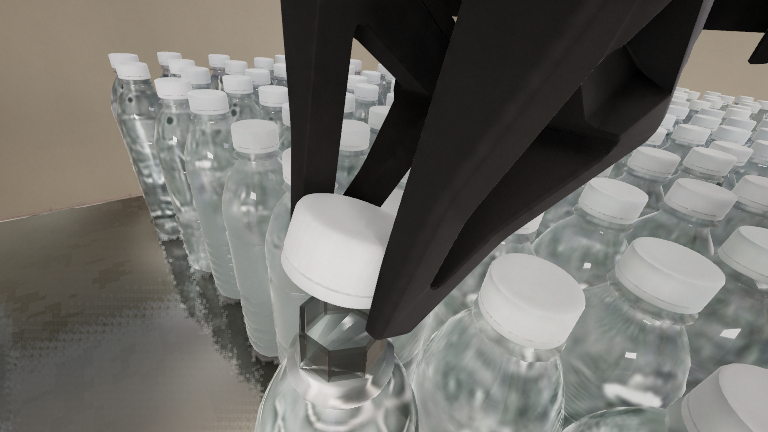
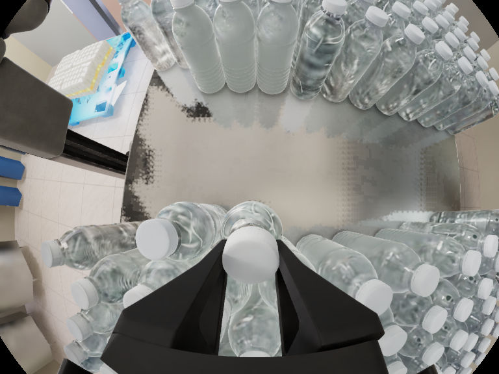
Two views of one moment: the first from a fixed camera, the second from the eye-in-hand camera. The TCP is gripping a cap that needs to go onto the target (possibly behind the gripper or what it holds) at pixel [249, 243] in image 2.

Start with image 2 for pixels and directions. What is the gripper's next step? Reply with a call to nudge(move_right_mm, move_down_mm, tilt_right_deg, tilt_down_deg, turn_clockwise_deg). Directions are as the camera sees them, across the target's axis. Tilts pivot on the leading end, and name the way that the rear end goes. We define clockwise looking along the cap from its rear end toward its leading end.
nudge(-1.8, -0.5, 1, -20, 0)
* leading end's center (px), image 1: (341, 270)
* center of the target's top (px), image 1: (343, 315)
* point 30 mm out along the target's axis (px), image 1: (347, 216)
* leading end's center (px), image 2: (251, 249)
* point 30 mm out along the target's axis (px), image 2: (246, 254)
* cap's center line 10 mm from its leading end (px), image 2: (250, 259)
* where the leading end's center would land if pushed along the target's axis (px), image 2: (252, 244)
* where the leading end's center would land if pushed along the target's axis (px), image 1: (340, 310)
